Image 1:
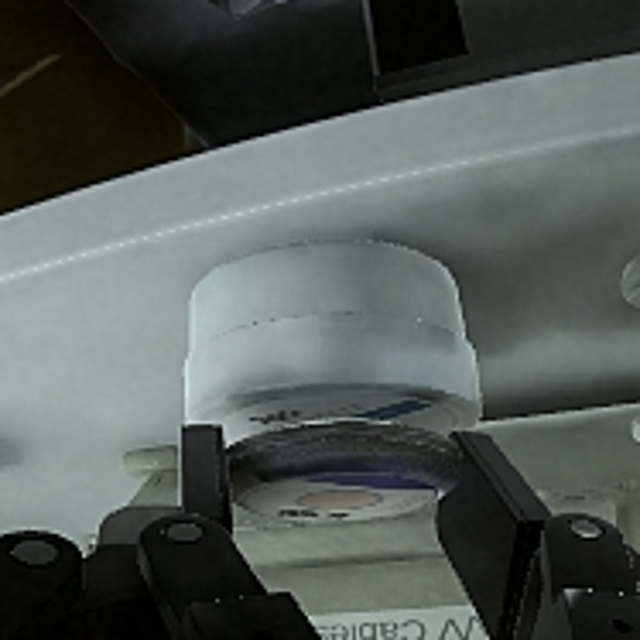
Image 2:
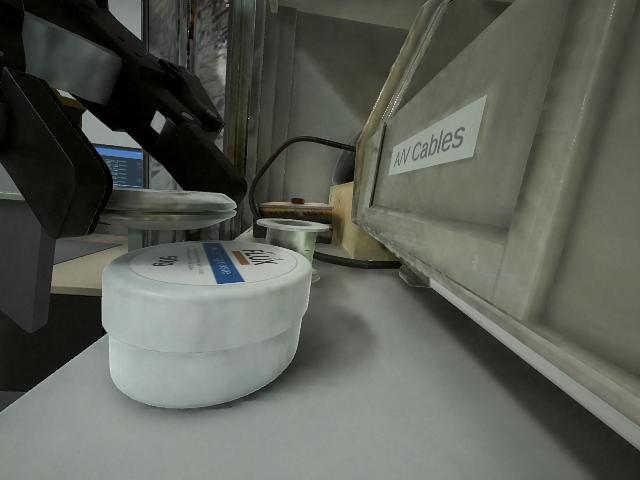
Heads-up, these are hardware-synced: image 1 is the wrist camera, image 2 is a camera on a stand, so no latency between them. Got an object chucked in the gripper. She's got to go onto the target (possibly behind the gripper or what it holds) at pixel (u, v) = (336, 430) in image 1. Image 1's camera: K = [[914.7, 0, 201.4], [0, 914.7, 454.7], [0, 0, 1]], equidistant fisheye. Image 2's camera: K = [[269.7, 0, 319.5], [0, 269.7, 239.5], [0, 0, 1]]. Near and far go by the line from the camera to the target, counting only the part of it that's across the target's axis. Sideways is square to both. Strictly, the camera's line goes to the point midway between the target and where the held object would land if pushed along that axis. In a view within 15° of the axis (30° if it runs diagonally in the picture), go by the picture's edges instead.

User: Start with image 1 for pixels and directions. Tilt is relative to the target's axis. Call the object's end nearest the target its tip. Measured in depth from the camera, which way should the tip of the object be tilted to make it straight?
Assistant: Toward the camera
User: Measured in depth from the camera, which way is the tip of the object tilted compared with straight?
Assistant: Away from the camera
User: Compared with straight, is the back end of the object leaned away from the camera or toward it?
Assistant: Toward the camera
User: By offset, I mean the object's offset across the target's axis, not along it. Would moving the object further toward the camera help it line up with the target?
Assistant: No
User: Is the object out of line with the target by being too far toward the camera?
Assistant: Yes
